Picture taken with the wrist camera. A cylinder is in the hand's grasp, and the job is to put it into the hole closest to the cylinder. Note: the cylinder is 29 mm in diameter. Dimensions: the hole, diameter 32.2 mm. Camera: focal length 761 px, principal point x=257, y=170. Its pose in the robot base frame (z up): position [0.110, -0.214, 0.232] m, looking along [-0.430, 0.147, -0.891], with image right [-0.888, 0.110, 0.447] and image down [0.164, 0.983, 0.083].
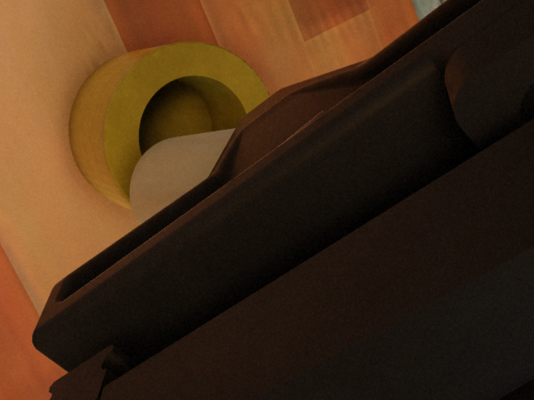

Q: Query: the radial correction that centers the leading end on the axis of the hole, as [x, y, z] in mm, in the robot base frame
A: [-7.8, -13.7, 0.0]
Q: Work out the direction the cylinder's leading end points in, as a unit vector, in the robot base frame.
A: [0.08, 0.10, -0.99]
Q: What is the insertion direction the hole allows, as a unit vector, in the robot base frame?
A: [0.00, 0.00, -1.00]
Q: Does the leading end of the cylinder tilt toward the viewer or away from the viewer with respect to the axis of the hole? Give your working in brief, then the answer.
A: If it were straight, the cylinder would be seen about 22° from end-on
It's seen about 25° from end-on
Its rear end leans 25 - 22 = 3° away from the viewer, so its leading end points toward the viewer
Answer: toward
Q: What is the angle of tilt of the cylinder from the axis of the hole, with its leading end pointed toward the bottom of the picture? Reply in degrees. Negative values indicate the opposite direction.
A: +7
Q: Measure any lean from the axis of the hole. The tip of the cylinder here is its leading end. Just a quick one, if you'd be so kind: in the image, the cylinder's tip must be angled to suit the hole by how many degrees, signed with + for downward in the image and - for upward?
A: -7°
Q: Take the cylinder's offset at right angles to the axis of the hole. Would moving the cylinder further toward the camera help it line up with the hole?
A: No
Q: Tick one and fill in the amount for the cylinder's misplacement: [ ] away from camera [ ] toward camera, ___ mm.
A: Toward camera, 2.6 mm
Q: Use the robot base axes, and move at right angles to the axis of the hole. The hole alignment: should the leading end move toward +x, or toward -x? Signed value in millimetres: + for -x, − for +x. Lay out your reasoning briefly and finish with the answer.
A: Move toward the bottom of the picture ≈ -15.6 mm, along [0.34, 0.94, 0.00]
Move away from the viewer ≈ 2.6 mm, along [-0.94, 0.34, 0.00]
x: -15.6 × 0.34 + 2.6 × -0.94 = -7.7 mm
Answer: +7.7
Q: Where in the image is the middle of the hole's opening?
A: x=196, y=135
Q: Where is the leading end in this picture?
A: x=181, y=192
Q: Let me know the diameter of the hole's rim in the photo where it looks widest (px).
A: 119
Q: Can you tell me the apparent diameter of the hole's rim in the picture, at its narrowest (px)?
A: 110
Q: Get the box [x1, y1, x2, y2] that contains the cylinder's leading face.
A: [129, 137, 229, 247]
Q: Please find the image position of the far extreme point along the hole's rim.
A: x=248, y=147
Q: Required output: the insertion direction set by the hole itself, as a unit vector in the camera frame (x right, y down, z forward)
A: [-0.45, -0.08, 0.89]
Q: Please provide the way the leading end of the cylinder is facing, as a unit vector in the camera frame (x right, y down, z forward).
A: [-0.50, 0.02, 0.86]
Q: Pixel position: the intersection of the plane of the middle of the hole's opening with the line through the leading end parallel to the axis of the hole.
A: x=175, y=190
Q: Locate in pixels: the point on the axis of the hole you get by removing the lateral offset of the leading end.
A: x=202, y=136
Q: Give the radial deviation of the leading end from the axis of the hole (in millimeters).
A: 15.8
